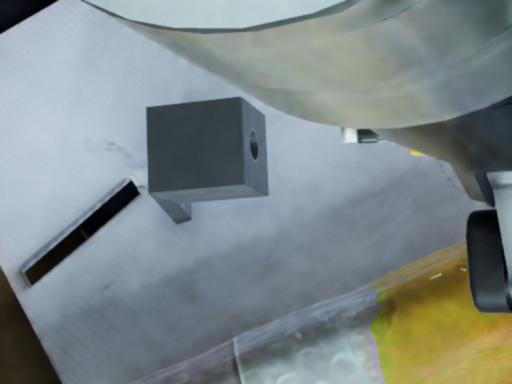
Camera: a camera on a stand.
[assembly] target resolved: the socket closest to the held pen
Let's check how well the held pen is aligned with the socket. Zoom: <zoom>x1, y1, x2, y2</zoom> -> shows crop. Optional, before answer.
<zoom>220, 40, 420, 240</zoom>
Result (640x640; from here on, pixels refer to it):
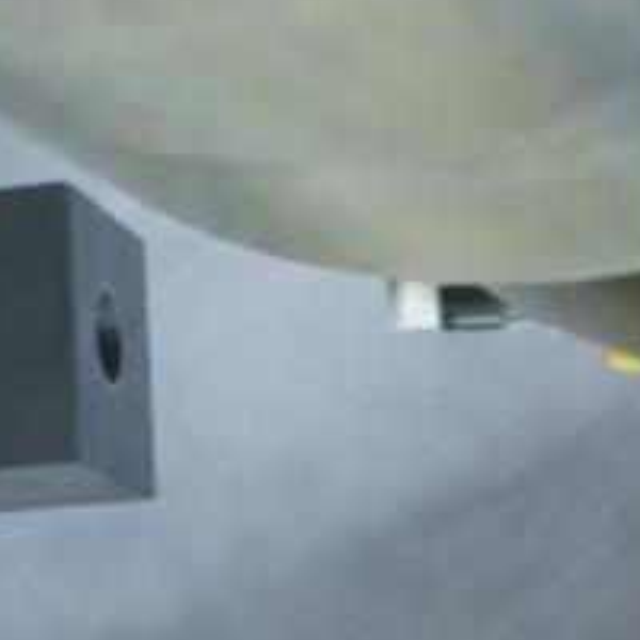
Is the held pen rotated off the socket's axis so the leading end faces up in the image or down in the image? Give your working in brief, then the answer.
Leading end at (389, 298)
10 mm back along its center line: (486, 295)
If it were straight, that would be at (485, 288)
The difference has a component of 7.1 px down in the image
At about 9.82 px/mm, that's 7.1 / 9.82 = 0.7 mm
Its tail end leans asin(0.7 / 10) = 4° that way, so its leading end points up in the image
Final answer: Up
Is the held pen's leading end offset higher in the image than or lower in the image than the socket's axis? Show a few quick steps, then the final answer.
Leading end at (389, 298), socket at (108, 337)
Gap along the axis ≈ 31.5 mm
Pushed straight in, it lands at (95, 327)
Its miss has a component of 11.1 px up in the image
Scale that way ≈ 9.43 px/mm
Offset = 11.1 / 9.43 = 1.2 mm
Final answer: Higher
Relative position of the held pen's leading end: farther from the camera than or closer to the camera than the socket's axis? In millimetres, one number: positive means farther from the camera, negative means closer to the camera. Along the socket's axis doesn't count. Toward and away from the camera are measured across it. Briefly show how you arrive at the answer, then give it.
Leading end at (389, 298), socket at (108, 337)
Gap along the axis ≈ 31.5 mm
Pushed straight in, it lands at (95, 327)
Its miss has a component of 12.3 px closer to the camera
Scale that way ≈ 2.53 px/mm
Offset = 12.3 / 2.53 = 4.9 mm
Final answer: -4.9
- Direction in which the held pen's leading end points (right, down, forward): [-0.98, 0.02, 0.18]
